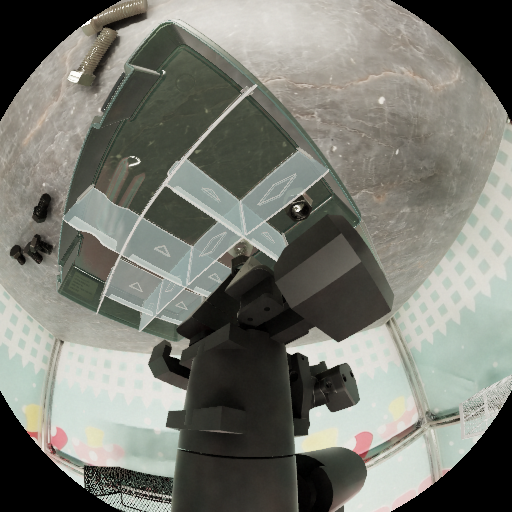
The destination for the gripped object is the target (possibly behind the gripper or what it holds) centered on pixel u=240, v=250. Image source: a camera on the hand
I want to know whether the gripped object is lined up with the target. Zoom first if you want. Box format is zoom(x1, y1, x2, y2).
zoom(170, 220, 270, 320)
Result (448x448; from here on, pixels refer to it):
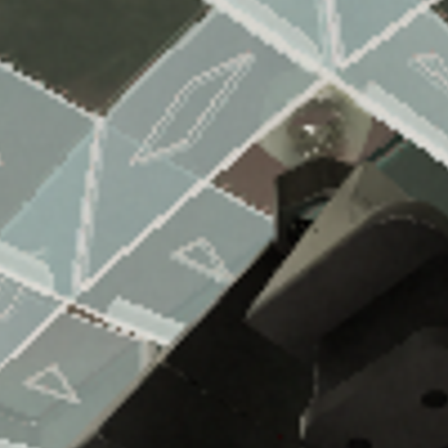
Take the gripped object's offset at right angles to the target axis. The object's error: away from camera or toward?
Away from the camera.
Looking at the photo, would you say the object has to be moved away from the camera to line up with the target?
No
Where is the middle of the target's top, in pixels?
(317, 136)
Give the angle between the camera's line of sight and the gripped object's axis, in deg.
44
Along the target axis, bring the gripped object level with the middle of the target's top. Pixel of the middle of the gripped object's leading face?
(315, 143)
